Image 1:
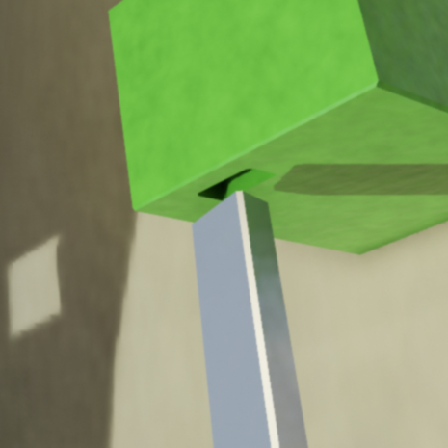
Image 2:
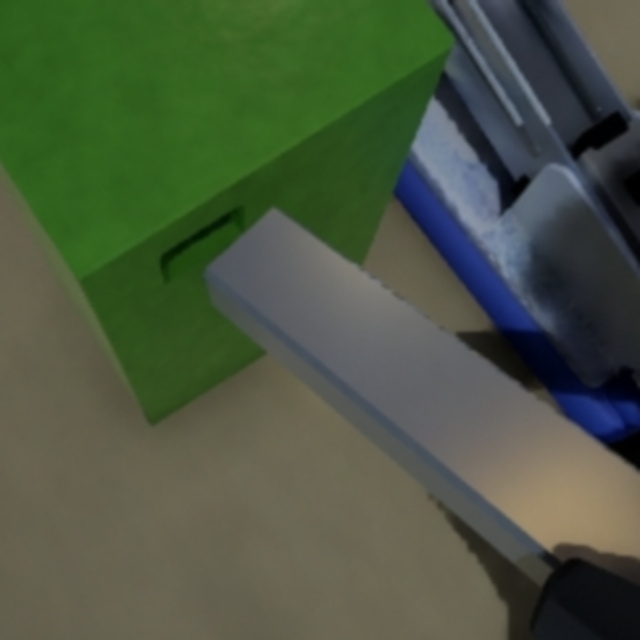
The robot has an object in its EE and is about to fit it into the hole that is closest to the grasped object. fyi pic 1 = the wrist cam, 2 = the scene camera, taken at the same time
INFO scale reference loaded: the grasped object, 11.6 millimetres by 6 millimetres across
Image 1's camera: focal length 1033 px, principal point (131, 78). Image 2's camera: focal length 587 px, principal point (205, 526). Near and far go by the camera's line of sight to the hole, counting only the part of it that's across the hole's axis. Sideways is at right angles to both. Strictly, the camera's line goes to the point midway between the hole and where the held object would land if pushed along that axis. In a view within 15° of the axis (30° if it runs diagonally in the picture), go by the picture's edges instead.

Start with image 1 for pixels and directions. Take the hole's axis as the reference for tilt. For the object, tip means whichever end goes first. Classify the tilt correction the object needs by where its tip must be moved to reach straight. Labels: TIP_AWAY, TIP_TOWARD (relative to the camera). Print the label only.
TIP_TOWARD

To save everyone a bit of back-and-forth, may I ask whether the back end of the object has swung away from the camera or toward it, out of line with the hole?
Toward

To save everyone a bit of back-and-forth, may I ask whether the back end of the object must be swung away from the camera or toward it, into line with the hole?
Away

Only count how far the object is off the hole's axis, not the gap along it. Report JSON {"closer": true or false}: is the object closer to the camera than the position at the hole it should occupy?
{"closer": true}

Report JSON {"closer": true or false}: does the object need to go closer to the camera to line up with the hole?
{"closer": false}

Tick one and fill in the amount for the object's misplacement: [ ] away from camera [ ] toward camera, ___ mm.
Toward camera, 5.1 mm

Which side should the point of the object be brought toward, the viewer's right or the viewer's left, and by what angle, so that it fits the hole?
The viewer's left, 2°

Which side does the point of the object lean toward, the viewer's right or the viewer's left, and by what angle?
The viewer's right, 2°

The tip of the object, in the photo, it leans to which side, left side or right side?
right

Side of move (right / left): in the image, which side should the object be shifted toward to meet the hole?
Right
